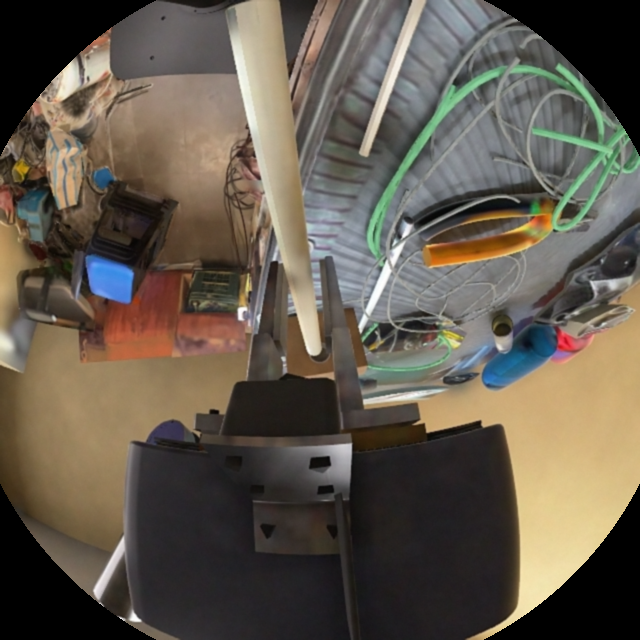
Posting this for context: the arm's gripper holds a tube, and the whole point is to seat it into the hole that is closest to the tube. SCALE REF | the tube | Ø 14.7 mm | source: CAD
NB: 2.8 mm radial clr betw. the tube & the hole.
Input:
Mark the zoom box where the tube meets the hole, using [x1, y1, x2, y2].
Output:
[260, 300, 360, 400]
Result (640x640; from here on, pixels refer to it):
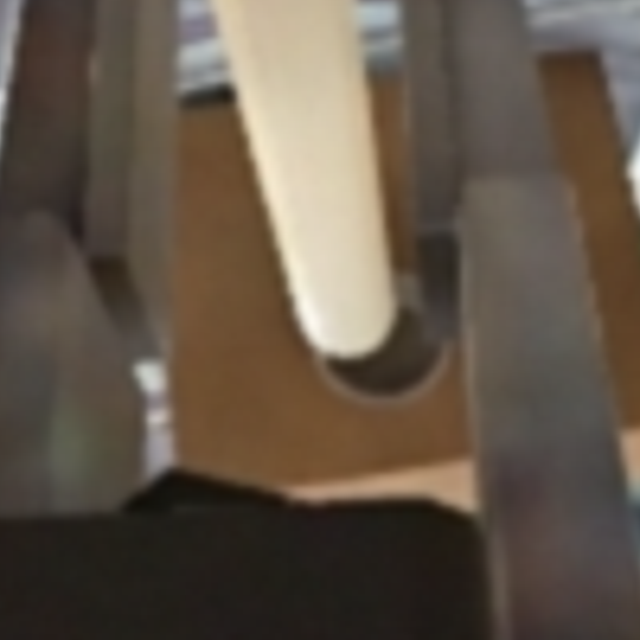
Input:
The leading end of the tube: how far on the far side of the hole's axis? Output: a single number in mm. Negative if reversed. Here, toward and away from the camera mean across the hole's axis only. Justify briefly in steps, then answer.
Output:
Leading end at (347, 313), hole at (382, 336)
Gap along the axis ≈ 2.3 mm
Pushed straight in, it lands at (348, 318)
Its miss has a component of 22.6 px away from the camera
Scale that way ≈ 5.87 px/mm
Offset = 22.6 / 5.87 = 3.9 mm
Answer: 3.9
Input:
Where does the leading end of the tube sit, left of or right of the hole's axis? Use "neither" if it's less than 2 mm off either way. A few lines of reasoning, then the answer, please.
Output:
Leading end at (347, 313), hole at (382, 336)
Gap along the axis ≈ 2.3 mm
Pushed straight in, it lands at (348, 318)
Its miss has a component of 29.8 px left
Scale that way ≈ 6.27 px/mm
Offset = 29.8 / 6.27 = 4.8 mm
Answer: left
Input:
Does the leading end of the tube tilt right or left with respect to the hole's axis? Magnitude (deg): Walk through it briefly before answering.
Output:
Leading end at (347, 313)
50 mm back along its center line: (320, 180)
If it were straight, that would be at (321, 179)
The difference has a component of 1.1 px left
At about 7.7 px/mm, that's 1.1 / 7.7 = 0.1 mm
Its tail end leans asin(0.1 / 50) = 0° that way
Answer: 0 degrees
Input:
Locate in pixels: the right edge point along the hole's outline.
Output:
(446, 325)
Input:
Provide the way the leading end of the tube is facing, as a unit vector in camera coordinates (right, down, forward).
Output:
[0.05, 0.45, 0.89]
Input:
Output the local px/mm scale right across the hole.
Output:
6.3
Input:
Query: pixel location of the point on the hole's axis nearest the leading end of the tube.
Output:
(381, 331)
